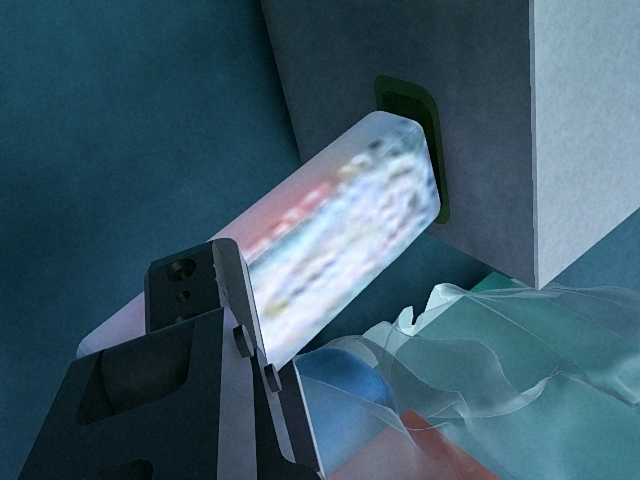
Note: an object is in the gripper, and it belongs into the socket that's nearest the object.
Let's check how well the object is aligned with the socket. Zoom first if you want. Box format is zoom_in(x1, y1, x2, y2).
zoom_in(170, 0, 530, 360)
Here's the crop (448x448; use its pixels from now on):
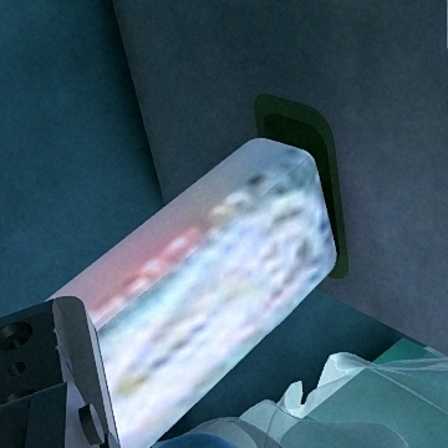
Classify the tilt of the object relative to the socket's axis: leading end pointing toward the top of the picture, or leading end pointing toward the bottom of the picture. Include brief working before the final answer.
Leading end at (303, 197)
50 mm back along its center line: (148, 333)
If it were straight, that would be at (131, 306)
The difference has a component of 32.2 px toward the bottom of the picture
At about 4.81 px/mm, that's 32.2 / 4.81 = 6.7 mm
Its rear end leans asin(6.7 / 50) = 8° that way, so its leading end points toward the top of the picture
=> Up
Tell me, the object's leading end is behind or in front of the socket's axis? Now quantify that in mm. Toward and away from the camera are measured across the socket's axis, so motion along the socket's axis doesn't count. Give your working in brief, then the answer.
Leading end at (303, 197), socket at (301, 190)
Gap along the axis ≈ 4.5 mm
Pushed straight in, it lands at (317, 188)
Its miss has a component of 14.1 px toward the viewer
Scale that way ≈ 2.43 px/mm
Offset = 14.1 / 2.43 = 5.8 mm
=> In front, 5.8 mm
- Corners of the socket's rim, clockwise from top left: (260, 108), (325, 129), (341, 268), (282, 240)
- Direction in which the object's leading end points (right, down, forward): [0.70, -0.61, 0.37]
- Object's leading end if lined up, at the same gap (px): (287, 198)
